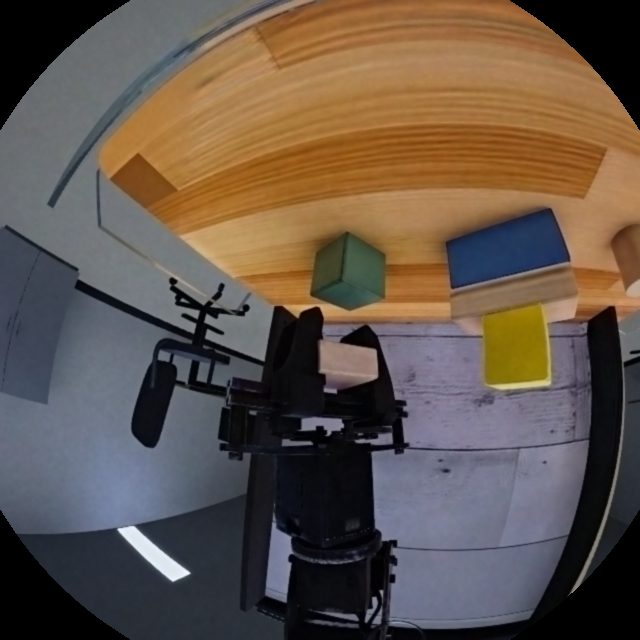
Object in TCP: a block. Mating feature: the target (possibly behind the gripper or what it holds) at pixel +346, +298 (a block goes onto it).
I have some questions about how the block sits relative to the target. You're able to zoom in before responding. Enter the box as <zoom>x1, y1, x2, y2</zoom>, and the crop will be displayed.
<zoom>250, 230, 430, 410</zoom>
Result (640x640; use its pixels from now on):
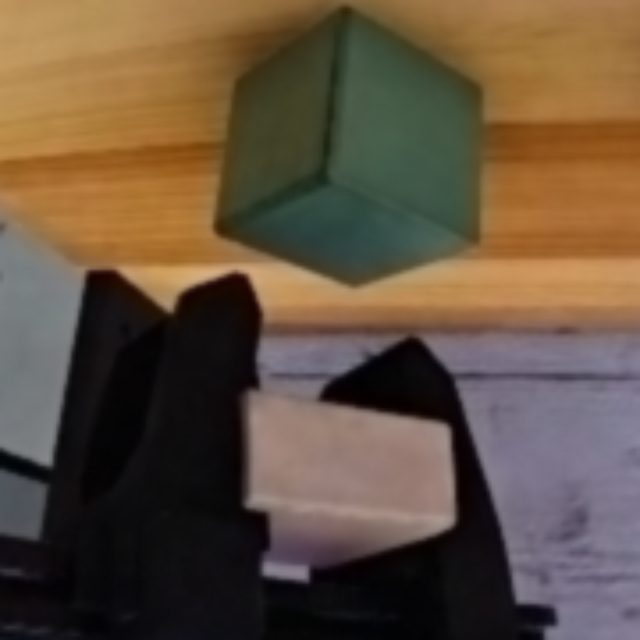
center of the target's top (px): (343, 242)
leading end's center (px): (302, 440)
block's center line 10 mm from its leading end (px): (303, 509)
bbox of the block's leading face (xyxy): [164, 383, 451, 481]
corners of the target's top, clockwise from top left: (206, 235), (328, 176), (483, 251), (354, 292)
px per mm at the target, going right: 6.7
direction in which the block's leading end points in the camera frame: [0.00, -0.89, 0.46]
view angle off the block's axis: 70°
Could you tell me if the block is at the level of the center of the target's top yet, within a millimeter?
no
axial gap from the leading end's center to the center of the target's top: 30.5 mm
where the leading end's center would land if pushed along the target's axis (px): (323, 238)
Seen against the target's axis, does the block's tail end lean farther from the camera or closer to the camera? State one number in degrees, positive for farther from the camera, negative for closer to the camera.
-9
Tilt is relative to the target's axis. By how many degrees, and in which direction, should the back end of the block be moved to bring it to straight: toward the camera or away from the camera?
9°, away from the camera
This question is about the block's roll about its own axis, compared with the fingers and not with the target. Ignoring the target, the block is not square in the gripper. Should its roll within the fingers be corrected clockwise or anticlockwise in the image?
Clockwise
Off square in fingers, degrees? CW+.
-9°
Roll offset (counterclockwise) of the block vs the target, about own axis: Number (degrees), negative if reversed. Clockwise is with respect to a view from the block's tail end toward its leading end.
11
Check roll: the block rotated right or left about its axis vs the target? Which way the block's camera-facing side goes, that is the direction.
left
